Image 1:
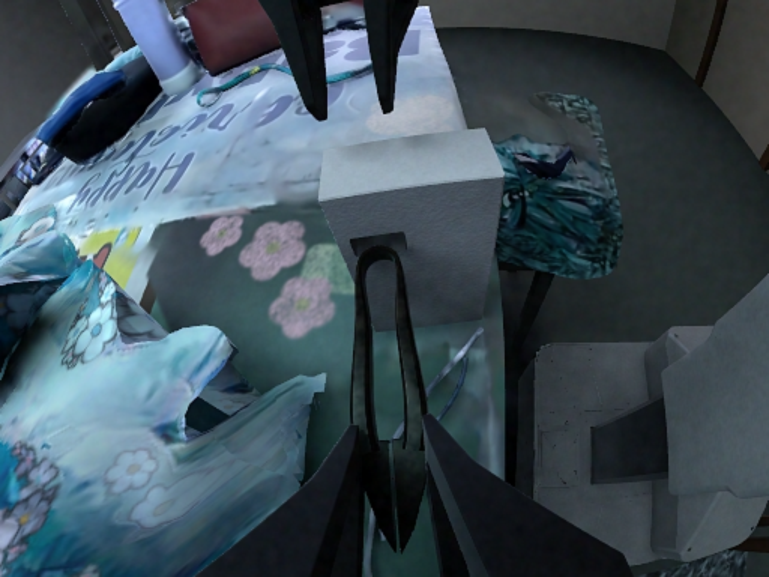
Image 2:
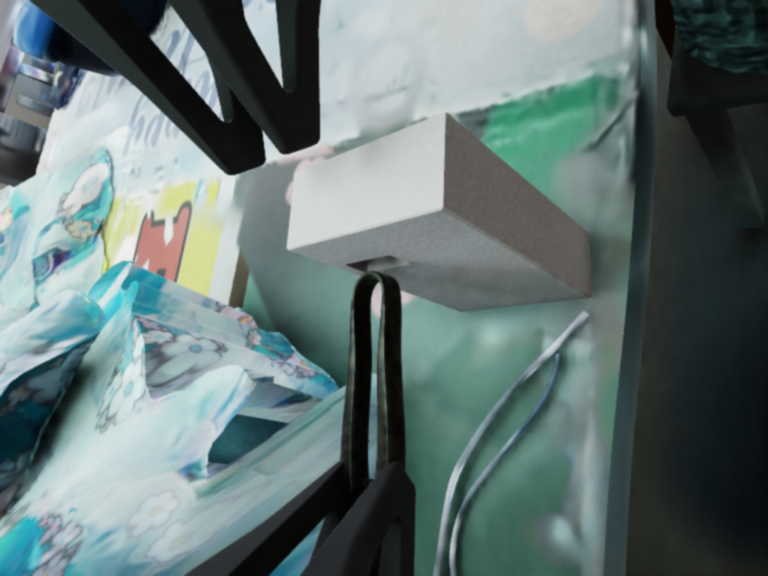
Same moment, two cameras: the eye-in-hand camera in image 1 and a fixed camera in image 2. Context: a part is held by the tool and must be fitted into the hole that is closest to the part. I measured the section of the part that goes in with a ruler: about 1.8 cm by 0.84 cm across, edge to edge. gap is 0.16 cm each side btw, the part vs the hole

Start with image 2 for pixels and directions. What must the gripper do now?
Turn the part 3.9° clockwise, as seen from its tail end. Then push it straight in.

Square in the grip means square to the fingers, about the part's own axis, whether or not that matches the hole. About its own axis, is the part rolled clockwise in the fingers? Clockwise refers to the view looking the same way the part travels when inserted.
No
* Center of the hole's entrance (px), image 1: (378, 244)
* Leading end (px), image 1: (378, 251)
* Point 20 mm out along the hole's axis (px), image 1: (381, 288)
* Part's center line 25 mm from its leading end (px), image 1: (382, 310)
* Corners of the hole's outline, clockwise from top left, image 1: (348, 239), (404, 231), (407, 250), (355, 257)
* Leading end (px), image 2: (376, 272)
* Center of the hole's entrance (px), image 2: (377, 264)
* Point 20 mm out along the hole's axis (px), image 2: (374, 320)
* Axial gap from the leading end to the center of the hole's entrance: 3 mm
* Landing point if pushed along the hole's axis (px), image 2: (377, 264)
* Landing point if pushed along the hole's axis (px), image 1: (378, 244)
